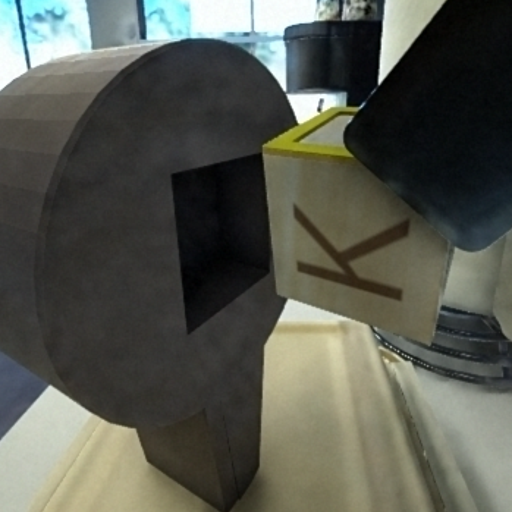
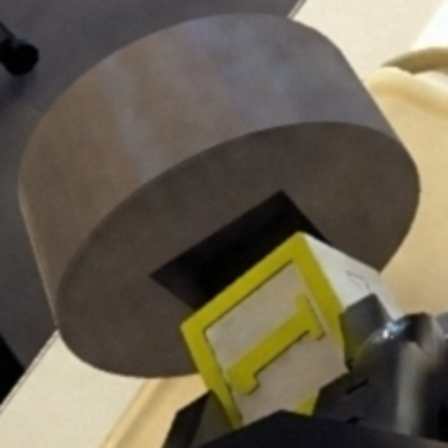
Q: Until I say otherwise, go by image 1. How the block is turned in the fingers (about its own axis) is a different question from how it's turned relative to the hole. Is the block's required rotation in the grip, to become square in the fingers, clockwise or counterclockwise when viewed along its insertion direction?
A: Clockwise
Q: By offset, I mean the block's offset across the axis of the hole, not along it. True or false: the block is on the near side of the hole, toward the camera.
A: False
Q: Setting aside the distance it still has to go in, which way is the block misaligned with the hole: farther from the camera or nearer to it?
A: Farther
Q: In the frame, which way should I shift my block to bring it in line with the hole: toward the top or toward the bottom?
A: bottom
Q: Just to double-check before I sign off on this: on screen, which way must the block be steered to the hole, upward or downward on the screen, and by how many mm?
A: Downward, 11 mm
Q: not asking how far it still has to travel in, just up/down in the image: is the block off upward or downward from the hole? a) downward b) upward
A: b
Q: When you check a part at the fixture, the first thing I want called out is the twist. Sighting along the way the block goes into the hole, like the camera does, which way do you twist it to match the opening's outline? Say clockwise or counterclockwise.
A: clockwise
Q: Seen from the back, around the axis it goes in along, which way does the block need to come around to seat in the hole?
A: Clockwise
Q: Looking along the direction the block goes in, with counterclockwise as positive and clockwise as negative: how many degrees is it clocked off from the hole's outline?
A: 11°
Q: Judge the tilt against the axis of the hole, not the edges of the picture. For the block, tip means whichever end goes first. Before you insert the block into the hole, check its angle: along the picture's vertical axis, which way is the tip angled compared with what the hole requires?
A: Up
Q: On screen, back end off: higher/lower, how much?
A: Lower, 2°
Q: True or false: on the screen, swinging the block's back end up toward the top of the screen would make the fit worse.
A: False
